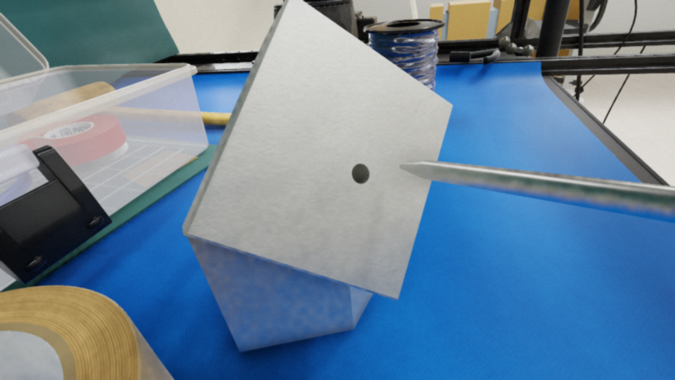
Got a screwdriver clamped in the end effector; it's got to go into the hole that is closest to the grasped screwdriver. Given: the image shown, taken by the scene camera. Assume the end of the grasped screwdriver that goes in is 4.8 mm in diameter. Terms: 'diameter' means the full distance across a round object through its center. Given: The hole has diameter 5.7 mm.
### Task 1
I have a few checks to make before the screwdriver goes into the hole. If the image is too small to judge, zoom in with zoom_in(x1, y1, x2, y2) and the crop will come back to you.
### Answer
zoom_in(300, 100, 460, 260)
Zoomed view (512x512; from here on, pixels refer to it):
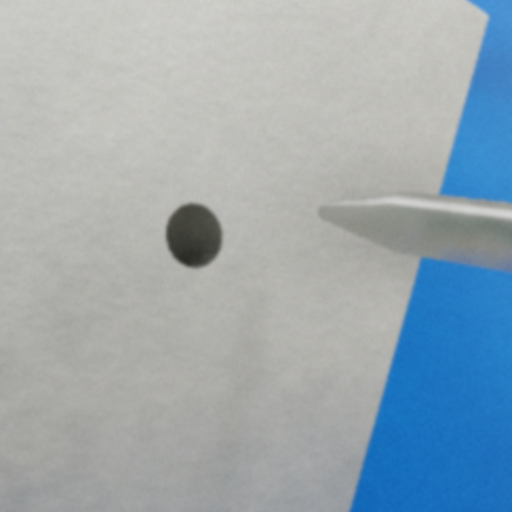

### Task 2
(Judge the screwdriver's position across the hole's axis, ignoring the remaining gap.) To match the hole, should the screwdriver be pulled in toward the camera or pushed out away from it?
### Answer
Pulled in

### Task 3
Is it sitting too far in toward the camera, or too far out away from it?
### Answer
Too far out away from it

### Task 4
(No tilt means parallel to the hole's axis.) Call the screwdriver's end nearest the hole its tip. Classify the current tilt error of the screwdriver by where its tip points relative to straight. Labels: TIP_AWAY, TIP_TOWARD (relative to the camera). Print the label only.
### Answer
TIP_TOWARD

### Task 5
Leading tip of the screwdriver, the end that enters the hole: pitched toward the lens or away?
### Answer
Toward the lens

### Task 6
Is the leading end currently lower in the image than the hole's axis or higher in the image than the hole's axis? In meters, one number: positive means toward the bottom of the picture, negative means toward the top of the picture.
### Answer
-0.0002

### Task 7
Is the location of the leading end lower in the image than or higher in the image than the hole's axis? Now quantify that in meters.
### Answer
higher, 0.0002 m

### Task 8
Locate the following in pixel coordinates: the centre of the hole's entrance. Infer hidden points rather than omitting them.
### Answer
(194, 235)

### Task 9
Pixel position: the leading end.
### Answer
(324, 211)

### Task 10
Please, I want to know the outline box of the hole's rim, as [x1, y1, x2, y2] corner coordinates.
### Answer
[166, 203, 222, 267]

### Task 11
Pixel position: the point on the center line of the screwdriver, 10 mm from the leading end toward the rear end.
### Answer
(412, 223)

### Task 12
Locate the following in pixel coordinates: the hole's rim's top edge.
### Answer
(189, 203)

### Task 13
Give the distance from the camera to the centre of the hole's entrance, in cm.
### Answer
8.9 cm

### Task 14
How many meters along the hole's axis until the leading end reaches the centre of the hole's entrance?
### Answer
0.0068 m

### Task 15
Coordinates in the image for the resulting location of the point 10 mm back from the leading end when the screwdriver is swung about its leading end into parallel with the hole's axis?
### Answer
(406, 197)

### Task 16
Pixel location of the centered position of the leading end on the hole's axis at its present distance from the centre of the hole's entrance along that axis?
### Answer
(237, 228)

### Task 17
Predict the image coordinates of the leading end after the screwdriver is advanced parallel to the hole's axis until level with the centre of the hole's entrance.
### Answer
(277, 218)

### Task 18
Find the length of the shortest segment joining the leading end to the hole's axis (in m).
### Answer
0.0090 m
